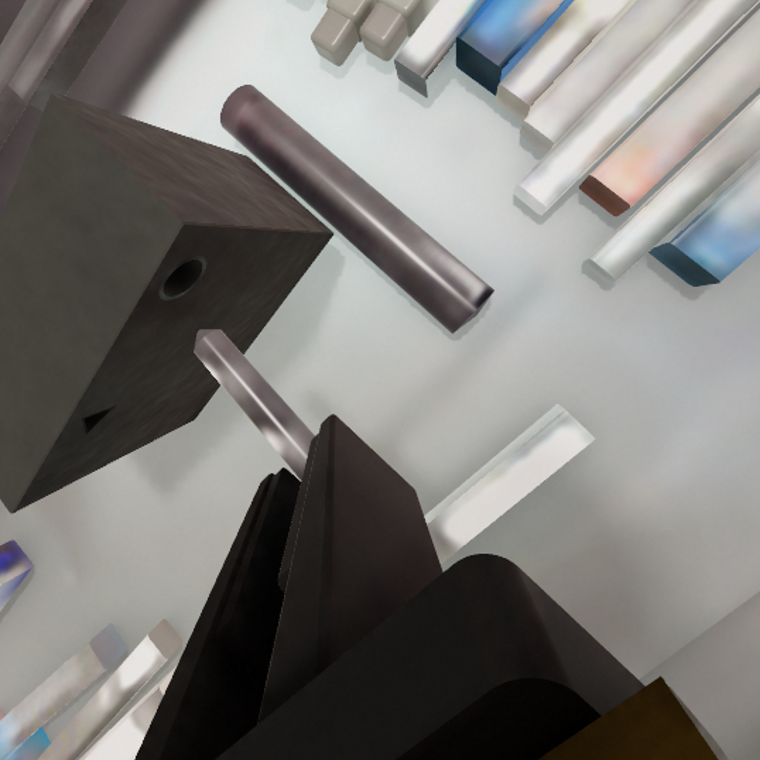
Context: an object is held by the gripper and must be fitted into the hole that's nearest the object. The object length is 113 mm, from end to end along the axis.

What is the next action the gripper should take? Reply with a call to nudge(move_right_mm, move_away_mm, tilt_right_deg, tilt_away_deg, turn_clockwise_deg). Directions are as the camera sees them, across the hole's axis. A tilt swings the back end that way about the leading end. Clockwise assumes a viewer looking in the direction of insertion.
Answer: nudge(5.8, -1.9, 2, 0, 0)
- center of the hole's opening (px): [183, 278]
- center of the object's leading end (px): [199, 331]
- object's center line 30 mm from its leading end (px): [284, 429]
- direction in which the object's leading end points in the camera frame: [-0.67, -0.70, 0.24]
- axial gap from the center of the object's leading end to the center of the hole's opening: 11.6 mm
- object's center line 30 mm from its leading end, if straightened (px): [288, 426]
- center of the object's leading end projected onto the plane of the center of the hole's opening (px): [167, 297]
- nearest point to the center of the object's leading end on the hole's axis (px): [215, 311]
